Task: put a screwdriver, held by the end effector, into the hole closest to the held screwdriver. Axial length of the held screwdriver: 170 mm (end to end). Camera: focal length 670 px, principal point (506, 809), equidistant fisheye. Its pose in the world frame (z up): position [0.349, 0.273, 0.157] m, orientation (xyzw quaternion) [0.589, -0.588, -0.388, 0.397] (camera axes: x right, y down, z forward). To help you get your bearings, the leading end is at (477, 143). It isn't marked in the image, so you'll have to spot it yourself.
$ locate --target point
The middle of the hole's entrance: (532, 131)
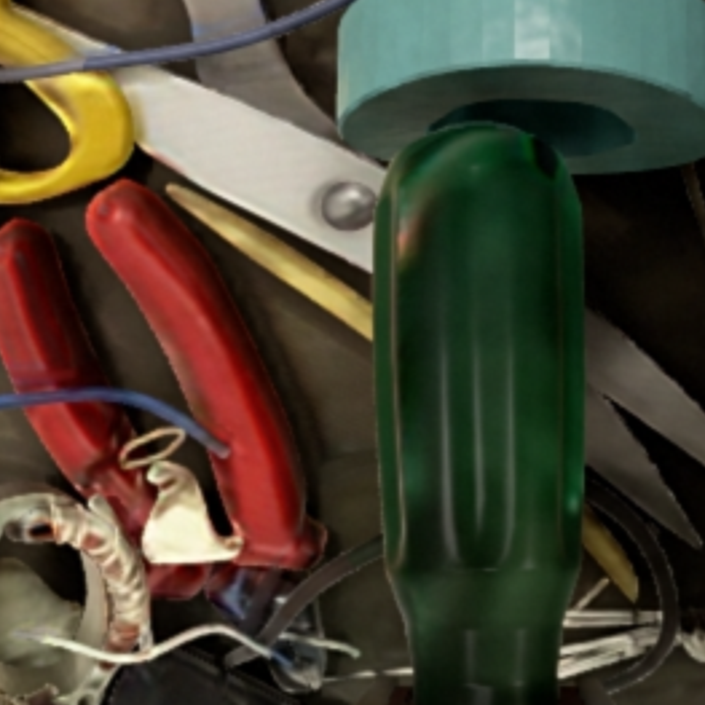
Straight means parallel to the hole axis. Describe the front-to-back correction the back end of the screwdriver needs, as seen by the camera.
Leaning away from the camera
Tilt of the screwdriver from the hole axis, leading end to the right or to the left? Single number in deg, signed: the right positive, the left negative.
-1
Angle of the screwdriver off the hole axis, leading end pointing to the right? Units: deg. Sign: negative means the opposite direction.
-1
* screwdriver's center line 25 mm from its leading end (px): (479, 288)
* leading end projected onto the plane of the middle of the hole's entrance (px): (477, 112)
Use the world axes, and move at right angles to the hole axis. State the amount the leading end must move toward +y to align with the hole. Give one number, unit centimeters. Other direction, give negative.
-0.78
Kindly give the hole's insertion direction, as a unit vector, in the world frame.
[0.88, 0.00, -0.48]
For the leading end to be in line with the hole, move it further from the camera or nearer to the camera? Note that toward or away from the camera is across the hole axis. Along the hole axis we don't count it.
further
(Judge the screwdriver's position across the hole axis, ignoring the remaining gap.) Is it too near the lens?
Yes
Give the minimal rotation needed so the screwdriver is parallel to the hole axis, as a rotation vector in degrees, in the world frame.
[0, -17, -1]
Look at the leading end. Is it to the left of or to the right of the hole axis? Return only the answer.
left
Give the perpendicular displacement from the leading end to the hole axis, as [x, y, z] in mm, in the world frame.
[-4.5, -7.8, -8.3]
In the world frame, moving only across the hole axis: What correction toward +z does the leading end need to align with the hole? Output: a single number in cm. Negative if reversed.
-0.83
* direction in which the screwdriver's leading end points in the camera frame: [-0.01, -0.93, -0.38]
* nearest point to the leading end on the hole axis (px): (532, 160)
